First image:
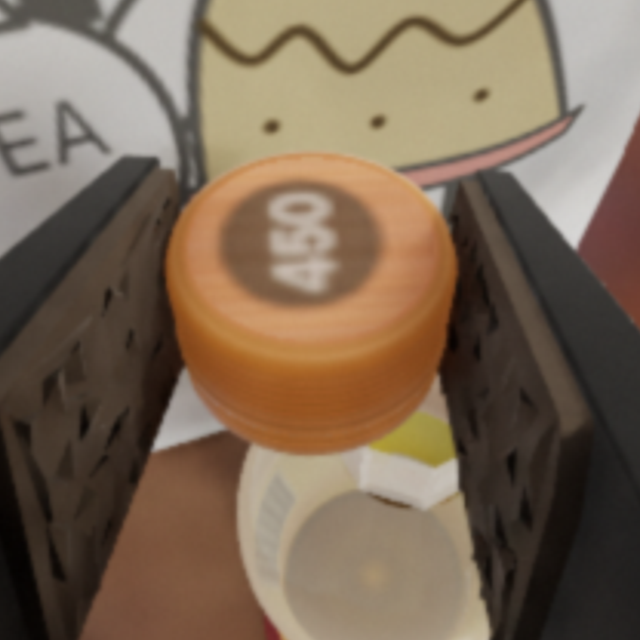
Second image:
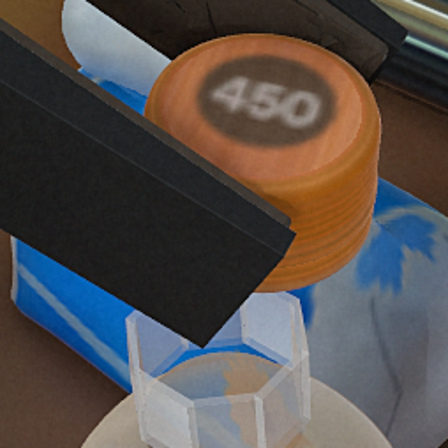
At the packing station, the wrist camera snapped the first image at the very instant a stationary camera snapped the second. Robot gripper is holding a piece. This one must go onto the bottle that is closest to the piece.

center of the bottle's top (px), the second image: [216, 335]
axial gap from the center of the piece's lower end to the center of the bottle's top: 11 mm
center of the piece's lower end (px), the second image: [258, 207]
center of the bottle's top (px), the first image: [422, 386]
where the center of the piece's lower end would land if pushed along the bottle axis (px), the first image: [316, 379]
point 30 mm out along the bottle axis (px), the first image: [453, 262]
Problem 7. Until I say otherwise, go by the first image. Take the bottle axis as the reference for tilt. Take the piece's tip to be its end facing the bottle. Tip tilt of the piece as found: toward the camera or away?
As found, the tip is tilted 6° toward the camera.
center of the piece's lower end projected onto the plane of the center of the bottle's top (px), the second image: [261, 264]
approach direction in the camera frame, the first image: [-0.02, 0.51, 0.86]
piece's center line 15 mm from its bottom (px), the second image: [262, 127]
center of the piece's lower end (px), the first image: [314, 340]
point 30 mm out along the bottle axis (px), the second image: [200, 175]
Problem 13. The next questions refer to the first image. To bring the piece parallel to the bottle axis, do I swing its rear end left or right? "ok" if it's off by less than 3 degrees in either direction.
ok
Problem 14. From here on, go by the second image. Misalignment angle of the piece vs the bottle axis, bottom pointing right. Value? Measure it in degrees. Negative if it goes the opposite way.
-5
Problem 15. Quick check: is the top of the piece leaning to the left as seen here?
No.
